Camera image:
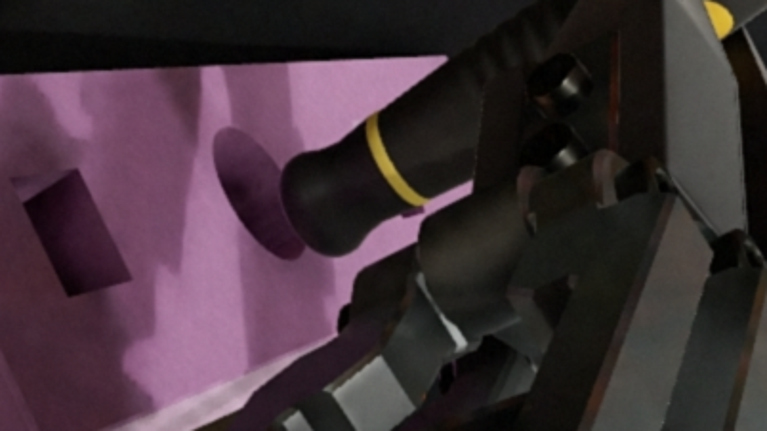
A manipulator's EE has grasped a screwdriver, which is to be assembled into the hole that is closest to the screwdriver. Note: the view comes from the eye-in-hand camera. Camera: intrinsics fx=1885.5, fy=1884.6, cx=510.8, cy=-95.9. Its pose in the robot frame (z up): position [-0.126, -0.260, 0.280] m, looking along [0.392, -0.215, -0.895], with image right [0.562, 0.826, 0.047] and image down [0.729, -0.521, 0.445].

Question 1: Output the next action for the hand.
Shift the screwdriver 5.0 mm toward the top of the picture and 4.5 mm to the far side. Then slide it straight in.

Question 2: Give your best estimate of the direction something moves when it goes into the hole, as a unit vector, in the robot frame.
[0.00, -1.00, 0.00]

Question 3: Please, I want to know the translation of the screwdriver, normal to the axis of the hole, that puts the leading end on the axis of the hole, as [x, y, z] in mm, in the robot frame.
[-2.3, 0.0, -6.3]
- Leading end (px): (302, 216)
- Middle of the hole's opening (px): (260, 192)
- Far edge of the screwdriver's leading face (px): (319, 205)
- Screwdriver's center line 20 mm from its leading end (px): (442, 132)
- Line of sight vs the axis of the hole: 66.6°

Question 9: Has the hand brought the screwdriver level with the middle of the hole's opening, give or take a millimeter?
No
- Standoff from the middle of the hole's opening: 5.0 mm
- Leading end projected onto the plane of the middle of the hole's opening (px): (268, 237)
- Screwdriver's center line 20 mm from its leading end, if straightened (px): (442, 131)
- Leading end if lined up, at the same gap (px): (293, 172)
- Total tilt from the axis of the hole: 0.9°
